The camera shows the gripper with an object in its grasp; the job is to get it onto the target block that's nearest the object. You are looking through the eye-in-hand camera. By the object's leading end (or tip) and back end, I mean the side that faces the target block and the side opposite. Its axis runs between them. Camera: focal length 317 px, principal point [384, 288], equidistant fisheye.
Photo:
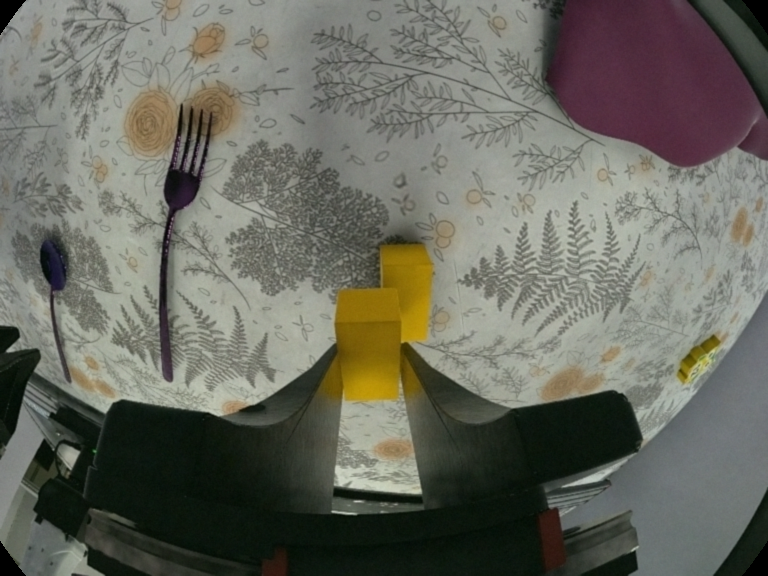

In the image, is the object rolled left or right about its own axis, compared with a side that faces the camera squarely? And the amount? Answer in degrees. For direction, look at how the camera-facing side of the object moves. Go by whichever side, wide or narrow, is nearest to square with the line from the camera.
left, 1.2 deg
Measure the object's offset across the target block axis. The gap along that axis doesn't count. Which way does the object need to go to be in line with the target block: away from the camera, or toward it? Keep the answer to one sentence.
It needs to go toward the camera.
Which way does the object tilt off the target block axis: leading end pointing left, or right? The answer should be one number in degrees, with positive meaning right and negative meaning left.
0.3
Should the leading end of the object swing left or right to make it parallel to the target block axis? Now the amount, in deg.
left, 0.3 deg
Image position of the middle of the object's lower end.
[369, 330]
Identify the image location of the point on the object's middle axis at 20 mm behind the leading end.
[369, 359]
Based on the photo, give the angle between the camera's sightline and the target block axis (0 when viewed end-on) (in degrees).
35.2 deg
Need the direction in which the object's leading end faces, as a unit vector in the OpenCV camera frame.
[-0.05, -0.53, 0.84]
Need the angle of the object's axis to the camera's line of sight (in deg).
40.1 deg
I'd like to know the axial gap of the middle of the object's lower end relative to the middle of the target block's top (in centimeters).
1.34 cm
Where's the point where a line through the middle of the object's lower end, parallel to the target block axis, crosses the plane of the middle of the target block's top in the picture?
[368, 315]
